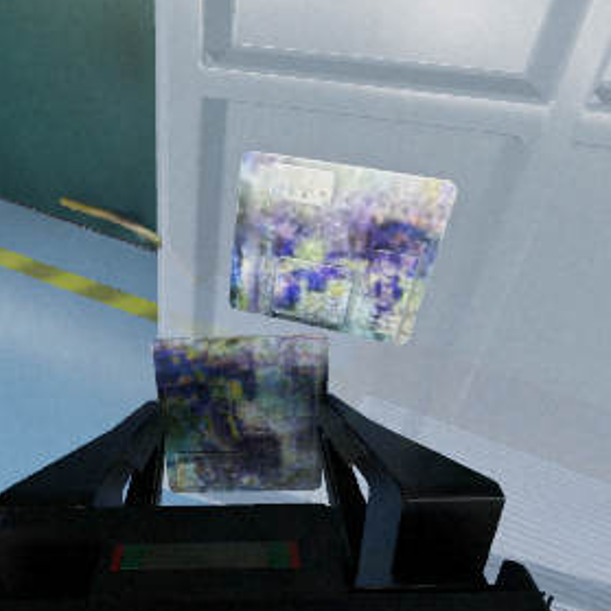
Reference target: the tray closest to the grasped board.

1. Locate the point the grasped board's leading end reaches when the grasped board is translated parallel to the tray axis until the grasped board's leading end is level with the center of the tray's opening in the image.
(255, 389)
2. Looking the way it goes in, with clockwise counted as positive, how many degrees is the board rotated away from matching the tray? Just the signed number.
-7
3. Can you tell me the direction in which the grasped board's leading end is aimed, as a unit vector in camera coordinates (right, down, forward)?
[0.02, -0.47, 0.88]
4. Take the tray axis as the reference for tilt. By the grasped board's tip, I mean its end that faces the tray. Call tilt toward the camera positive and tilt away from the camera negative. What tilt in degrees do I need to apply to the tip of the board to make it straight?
+9°
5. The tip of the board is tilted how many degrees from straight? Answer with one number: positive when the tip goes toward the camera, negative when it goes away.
-9°
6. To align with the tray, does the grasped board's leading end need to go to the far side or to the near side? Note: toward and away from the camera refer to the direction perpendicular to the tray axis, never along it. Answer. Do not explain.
Near side
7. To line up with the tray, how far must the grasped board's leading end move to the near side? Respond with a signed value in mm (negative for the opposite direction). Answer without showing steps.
16.7
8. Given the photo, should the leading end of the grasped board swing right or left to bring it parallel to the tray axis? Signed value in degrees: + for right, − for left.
15
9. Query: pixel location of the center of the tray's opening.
(306, 370)
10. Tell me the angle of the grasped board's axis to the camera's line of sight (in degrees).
36°
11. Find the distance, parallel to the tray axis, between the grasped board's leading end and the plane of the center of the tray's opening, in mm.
17.7 mm
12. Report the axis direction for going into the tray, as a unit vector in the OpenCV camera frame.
[0.29, -0.53, 0.80]
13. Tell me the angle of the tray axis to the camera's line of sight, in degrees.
36°
